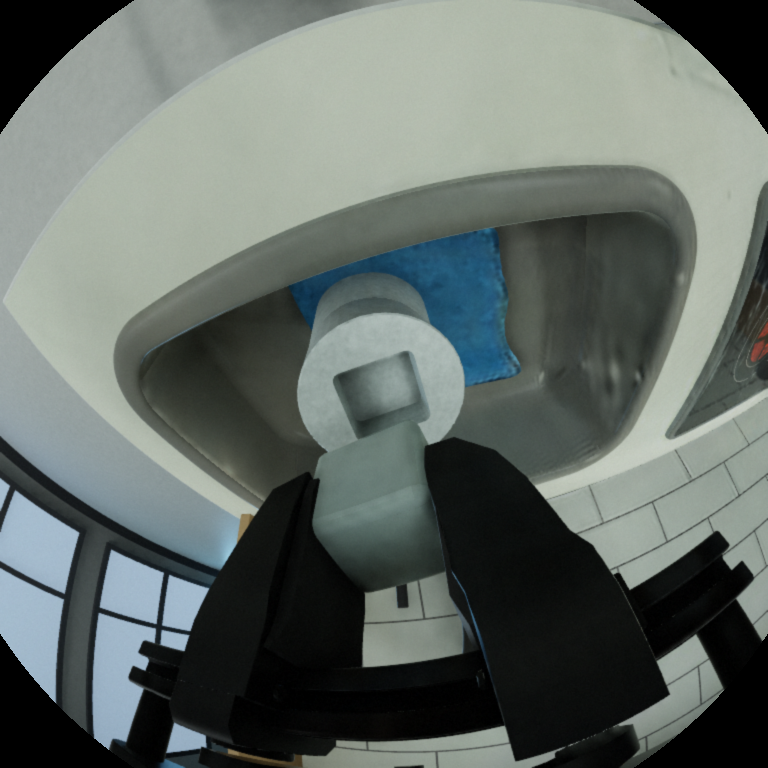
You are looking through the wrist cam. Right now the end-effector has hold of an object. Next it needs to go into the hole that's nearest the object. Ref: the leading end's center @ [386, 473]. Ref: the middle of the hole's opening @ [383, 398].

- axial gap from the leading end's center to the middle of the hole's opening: 35 mm

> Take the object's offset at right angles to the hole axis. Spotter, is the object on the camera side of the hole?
No

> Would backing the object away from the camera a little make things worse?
Yes
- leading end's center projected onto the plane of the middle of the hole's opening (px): [372, 405]
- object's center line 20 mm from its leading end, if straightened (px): [401, 537]

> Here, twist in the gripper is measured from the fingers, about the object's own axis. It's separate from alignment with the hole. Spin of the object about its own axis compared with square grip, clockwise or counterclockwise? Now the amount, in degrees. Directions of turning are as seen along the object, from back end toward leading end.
counterclockwise, 8°

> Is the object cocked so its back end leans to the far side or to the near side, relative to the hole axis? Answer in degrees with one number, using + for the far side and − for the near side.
-2

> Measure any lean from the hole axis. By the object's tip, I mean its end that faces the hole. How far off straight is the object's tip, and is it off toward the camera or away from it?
2°, away from the camera

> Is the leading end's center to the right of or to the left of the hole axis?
left

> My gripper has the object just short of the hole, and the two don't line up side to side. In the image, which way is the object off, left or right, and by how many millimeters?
Left, 4 mm

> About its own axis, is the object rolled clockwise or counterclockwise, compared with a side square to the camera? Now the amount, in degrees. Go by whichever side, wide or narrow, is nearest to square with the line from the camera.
counterclockwise, 25°

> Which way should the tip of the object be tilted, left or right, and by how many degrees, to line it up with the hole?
Left, 6 degrees

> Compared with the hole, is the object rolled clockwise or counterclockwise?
counterclockwise

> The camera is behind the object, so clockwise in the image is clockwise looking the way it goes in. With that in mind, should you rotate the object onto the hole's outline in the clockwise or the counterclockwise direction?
Rotate it in the clockwise direction.
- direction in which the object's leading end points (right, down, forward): [-0.01, -0.39, 0.92]
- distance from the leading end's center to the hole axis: 4 mm
